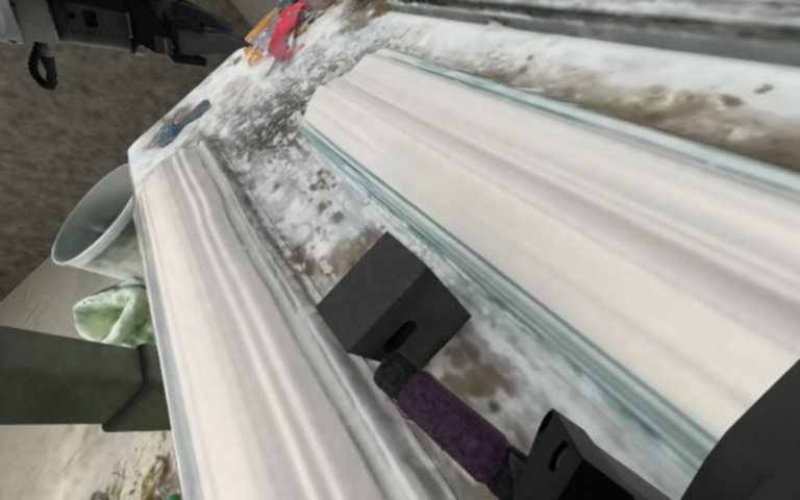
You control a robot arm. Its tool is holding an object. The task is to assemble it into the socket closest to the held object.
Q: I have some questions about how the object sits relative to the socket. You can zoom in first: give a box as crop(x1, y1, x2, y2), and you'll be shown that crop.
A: crop(280, 270, 500, 490)
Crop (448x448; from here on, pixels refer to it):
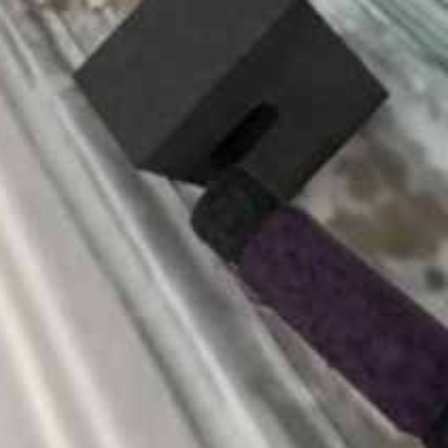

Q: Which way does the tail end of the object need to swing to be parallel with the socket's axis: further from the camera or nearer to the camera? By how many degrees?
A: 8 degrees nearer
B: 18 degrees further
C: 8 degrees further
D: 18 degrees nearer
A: A

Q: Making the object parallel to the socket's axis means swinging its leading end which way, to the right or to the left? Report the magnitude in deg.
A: right, 10 degrees

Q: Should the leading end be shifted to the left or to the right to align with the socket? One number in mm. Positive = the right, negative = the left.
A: +14.0

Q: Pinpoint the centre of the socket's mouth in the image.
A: (244, 137)

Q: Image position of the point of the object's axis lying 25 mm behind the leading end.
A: (295, 265)

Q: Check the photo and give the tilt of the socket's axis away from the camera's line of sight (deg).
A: 65 degrees

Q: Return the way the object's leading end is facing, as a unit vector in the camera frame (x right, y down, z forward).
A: [-0.76, -0.49, 0.44]

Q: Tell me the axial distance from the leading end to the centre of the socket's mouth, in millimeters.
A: 4.7 mm

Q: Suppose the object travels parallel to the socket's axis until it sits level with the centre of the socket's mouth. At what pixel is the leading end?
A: (197, 174)
